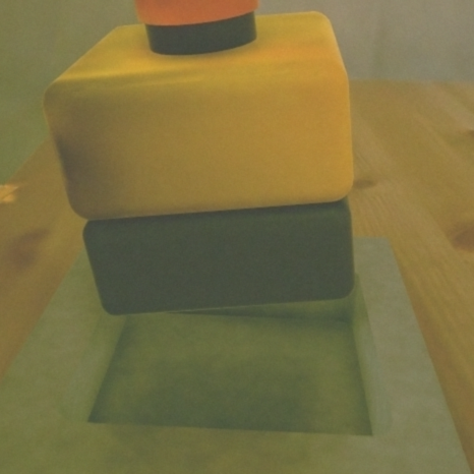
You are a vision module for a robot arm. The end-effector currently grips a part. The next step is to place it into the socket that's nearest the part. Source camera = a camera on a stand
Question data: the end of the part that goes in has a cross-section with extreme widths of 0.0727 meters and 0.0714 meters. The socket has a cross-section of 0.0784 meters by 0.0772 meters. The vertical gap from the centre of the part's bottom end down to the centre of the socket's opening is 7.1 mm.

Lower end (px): (236, 249)
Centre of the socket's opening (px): (234, 330)
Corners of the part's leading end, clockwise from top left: (150, 213), (337, 195), (355, 301), (102, 320)
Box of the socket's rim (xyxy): [51, 259, 396, 436]
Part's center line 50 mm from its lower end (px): (212, 97)
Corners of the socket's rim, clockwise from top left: (125, 259), (357, 268), (396, 436), (51, 421)
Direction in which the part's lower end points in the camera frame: [0.12, 0.88, 0.46]
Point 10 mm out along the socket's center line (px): (234, 299)
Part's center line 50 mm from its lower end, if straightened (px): (238, 95)
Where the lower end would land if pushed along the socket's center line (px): (235, 269)
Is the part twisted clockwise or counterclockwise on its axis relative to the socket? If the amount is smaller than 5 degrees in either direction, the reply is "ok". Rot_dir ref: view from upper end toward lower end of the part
ok
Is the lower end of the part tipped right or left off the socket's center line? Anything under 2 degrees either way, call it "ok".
Right
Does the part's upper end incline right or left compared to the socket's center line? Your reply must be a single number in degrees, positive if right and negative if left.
-9
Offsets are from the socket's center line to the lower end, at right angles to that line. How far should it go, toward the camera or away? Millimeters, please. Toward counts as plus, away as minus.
+35.4 mm
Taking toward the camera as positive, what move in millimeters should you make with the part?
35.4 mm
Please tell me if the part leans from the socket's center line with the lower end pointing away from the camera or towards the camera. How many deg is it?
Away, 1 degree
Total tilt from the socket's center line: 9 degrees
